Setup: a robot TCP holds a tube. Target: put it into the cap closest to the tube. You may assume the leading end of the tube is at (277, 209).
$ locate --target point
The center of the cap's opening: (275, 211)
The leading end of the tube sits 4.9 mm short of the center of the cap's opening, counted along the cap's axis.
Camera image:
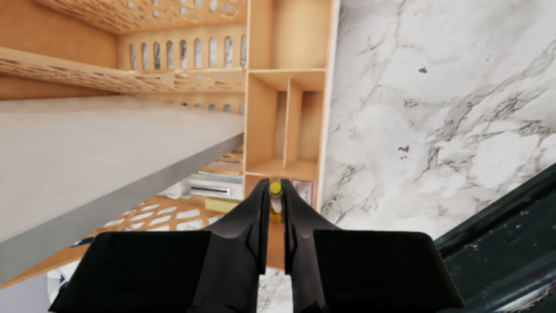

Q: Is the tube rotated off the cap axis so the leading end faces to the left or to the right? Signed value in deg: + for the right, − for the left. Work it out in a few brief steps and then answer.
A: Leading end at (277, 209)
50 mm back along its center line: (277, 201)
If it were straight, that would be at (279, 188)
The difference has a component of 1.9 px to the left
At about 1.13 px/mm, that's 1.9 / 1.13 = 1.7 mm
Its tail end leans asin(1.7 / 50) = 2° that way, so its leading end points to the right
So: 2

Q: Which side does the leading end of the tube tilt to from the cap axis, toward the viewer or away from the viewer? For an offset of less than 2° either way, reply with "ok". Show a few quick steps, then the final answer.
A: If it were straight, the tube would be seen about 21° from end-on
It's seen about 8° from end-on
Its tail end leans 21 - 8 = 13° toward the viewer, so its leading end points away from the viewer
So: Away
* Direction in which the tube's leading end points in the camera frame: [0.02, 0.38, 0.92]
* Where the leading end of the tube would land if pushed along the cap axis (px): (277, 211)
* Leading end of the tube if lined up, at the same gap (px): (275, 209)
